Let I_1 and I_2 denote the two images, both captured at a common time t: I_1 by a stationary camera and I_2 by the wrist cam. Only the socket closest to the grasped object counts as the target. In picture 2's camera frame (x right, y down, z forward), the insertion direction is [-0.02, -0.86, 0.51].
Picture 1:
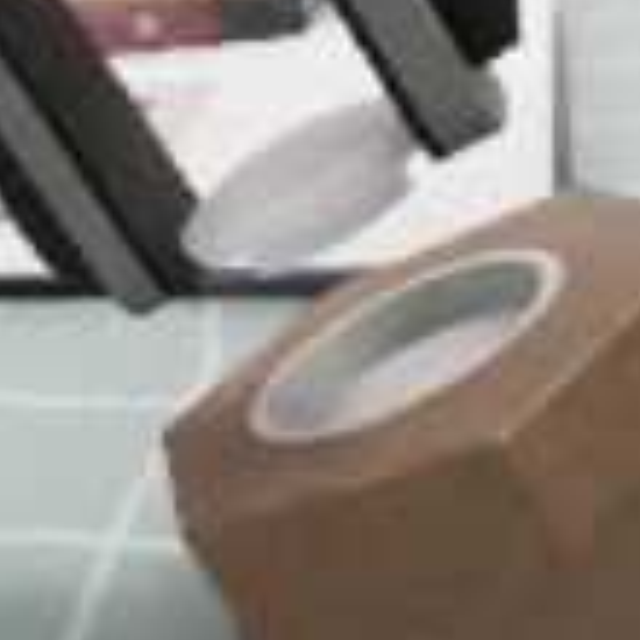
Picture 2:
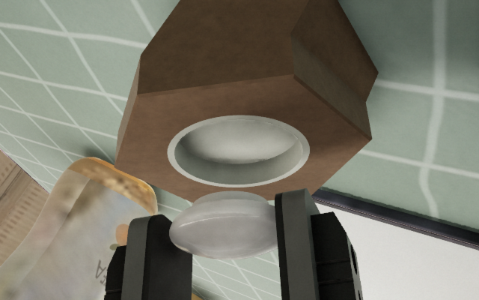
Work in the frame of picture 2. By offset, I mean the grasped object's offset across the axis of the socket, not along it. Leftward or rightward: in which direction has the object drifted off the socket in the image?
Leftward
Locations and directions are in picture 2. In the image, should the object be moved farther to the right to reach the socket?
Yes
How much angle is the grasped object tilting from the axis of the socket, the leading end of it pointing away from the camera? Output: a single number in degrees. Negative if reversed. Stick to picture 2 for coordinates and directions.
-0.5
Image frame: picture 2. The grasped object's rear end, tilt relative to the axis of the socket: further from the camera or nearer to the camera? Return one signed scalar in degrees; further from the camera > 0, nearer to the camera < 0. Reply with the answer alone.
0.5
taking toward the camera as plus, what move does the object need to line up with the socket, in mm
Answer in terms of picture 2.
-2 mm
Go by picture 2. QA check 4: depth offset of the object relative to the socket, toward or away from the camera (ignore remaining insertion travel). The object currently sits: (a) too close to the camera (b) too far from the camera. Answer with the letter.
a
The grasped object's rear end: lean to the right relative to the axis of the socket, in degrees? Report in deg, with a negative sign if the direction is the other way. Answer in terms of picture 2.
0.5
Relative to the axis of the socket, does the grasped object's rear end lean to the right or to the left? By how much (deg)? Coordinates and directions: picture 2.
right, 0.5°
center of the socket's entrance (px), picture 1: (395, 342)
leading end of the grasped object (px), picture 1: (332, 226)
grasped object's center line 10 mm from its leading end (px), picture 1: (283, 150)
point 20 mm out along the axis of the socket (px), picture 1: (302, 196)
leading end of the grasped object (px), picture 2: (230, 207)
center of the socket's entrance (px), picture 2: (238, 155)
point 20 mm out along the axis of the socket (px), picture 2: (240, 226)
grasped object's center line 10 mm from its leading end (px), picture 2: (231, 246)
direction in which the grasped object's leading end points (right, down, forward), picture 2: [-0.03, -0.86, 0.50]
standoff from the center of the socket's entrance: 16 mm
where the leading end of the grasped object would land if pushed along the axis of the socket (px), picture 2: (229, 152)
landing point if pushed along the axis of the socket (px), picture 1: (407, 345)
